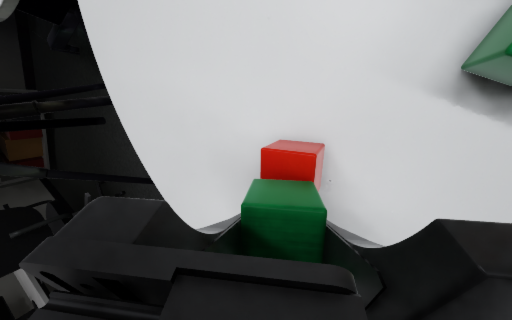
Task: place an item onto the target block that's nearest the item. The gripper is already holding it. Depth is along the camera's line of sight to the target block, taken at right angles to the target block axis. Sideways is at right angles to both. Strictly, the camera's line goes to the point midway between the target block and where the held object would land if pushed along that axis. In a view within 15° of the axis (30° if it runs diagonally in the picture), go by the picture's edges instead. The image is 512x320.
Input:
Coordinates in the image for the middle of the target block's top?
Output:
[284, 178]

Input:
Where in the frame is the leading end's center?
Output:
[281, 206]

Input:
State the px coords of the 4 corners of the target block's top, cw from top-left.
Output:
[259, 148], [315, 154], [310, 210], [259, 197]

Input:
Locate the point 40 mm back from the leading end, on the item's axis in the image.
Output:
[281, 235]

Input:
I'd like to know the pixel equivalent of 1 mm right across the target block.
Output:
1.2

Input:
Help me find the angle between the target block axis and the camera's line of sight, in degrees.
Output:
28.4 deg

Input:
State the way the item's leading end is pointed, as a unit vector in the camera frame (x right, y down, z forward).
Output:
[0.13, -0.21, 0.97]

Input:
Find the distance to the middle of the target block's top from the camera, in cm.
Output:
16.8 cm

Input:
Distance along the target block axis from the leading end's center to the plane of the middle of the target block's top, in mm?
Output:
11.5 mm

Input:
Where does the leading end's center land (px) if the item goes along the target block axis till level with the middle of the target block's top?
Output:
[286, 201]

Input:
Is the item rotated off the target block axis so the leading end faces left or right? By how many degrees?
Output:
left, 14.3 deg

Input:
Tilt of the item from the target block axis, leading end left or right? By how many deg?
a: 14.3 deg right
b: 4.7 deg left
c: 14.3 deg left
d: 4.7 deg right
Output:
c

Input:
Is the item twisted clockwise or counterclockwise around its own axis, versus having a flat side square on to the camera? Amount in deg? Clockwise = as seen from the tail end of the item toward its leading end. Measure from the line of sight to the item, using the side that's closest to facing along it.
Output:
clockwise, 2.0 deg

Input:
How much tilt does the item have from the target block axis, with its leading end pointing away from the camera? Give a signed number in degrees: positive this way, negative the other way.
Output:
+14.9

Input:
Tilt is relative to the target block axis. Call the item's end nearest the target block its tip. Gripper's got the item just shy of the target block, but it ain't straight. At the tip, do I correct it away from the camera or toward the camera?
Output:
Toward

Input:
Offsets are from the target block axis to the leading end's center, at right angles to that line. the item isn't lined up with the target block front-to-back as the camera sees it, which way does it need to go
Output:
forward, toward the camera

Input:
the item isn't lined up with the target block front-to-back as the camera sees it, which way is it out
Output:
back, away from the camera

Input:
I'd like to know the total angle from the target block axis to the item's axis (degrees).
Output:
20.6 deg
